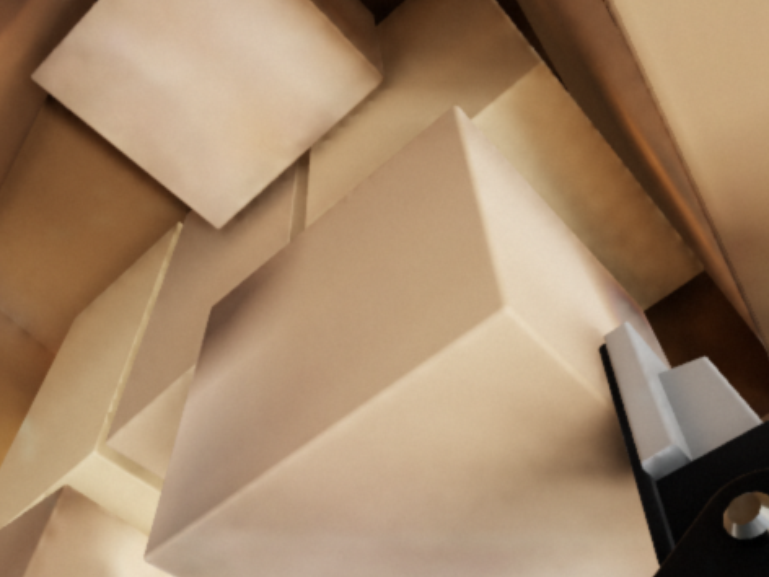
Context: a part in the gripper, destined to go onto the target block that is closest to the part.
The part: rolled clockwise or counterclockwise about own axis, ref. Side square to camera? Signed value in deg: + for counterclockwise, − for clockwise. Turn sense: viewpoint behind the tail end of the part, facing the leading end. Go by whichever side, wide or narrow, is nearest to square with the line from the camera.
35

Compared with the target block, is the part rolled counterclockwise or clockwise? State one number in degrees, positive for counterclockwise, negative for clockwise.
1

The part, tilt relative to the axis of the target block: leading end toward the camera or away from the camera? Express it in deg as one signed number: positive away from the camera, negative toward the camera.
-2

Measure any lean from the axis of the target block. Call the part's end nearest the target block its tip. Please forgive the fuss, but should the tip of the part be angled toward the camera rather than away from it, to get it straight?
No

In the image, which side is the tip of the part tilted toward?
Right

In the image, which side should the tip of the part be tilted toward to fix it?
Left

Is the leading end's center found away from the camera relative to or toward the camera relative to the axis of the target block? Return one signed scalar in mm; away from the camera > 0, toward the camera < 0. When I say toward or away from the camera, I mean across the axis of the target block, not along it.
3

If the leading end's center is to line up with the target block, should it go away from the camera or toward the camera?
toward

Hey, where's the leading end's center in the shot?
(429, 307)

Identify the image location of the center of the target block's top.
(507, 266)

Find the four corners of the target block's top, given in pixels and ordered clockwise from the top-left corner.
(300, 259), (539, 62), (703, 272), (483, 420)

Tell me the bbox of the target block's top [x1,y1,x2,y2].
[300, 62, 703, 420]

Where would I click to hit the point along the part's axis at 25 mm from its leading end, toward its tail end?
(439, 398)

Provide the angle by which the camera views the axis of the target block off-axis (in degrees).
34

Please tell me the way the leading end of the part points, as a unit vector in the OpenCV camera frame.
[-0.04, -0.56, 0.83]

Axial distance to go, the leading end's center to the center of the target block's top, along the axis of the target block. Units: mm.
2 mm

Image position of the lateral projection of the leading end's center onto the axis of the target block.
(509, 271)

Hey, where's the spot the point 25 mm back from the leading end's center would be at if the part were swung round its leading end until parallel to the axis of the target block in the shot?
(444, 393)

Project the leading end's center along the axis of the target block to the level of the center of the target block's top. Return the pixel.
(428, 301)

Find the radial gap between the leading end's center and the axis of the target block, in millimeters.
17
